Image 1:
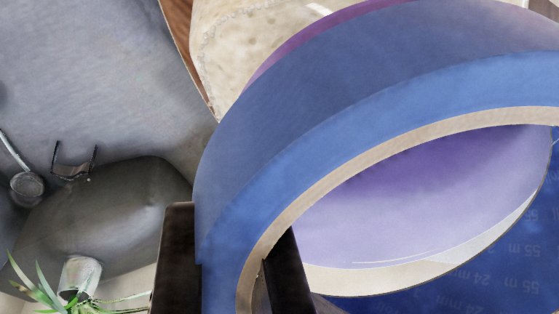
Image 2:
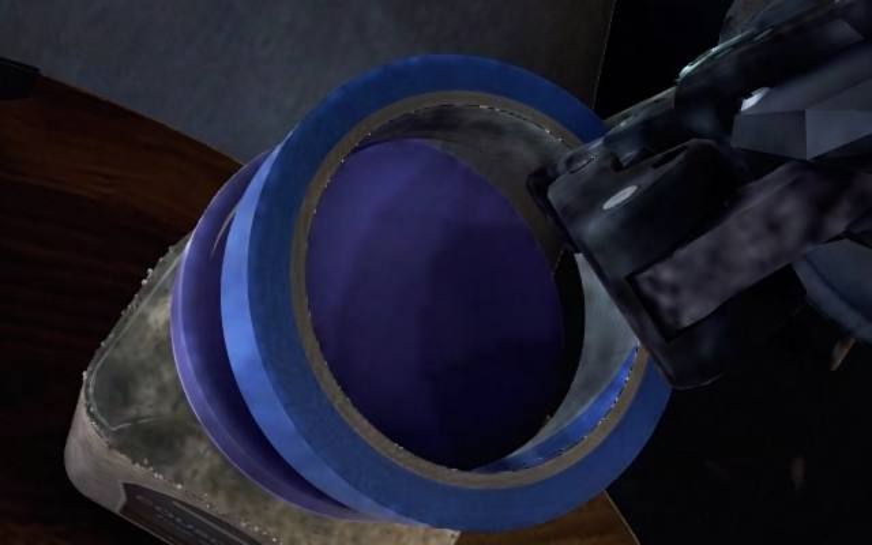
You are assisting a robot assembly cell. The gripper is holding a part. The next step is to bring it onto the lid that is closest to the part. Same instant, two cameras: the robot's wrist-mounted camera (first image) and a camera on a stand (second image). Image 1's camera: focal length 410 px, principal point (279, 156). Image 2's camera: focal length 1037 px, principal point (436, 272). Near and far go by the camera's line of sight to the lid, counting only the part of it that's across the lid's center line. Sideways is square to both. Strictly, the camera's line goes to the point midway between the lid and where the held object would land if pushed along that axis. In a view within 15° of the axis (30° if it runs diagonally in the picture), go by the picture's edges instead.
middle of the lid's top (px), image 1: (395, 184)
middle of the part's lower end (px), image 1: (396, 203)
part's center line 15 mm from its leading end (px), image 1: (422, 250)
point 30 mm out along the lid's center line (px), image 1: (433, 282)
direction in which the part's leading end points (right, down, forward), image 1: [-0.15, -0.60, 0.78]
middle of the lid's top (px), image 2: (387, 308)
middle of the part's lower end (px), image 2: (438, 301)
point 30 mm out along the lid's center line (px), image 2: (432, 267)
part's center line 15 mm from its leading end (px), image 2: (467, 290)
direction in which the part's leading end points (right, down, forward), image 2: [-0.40, 0.18, 0.90]
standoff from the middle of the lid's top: 12.0 mm
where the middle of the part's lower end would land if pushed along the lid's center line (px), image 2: (420, 316)
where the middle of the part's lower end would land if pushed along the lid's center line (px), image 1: (383, 167)
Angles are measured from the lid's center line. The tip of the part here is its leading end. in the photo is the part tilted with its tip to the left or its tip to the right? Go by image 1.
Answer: left
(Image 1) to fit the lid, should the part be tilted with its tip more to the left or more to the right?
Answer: right
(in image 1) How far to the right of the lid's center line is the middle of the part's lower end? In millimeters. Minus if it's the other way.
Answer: -1.4
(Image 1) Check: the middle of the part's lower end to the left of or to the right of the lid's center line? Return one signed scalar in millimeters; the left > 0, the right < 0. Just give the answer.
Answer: 1.4
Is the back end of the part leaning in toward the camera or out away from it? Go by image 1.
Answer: toward
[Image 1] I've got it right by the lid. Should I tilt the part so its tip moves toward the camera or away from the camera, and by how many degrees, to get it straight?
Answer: Tip toward the camera, 5°
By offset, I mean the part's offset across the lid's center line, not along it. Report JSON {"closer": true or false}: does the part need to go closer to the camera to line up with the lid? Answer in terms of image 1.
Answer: {"closer": false}
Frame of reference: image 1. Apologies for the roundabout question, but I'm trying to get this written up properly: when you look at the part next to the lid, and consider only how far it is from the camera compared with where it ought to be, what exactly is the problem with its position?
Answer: It's too close to the camera
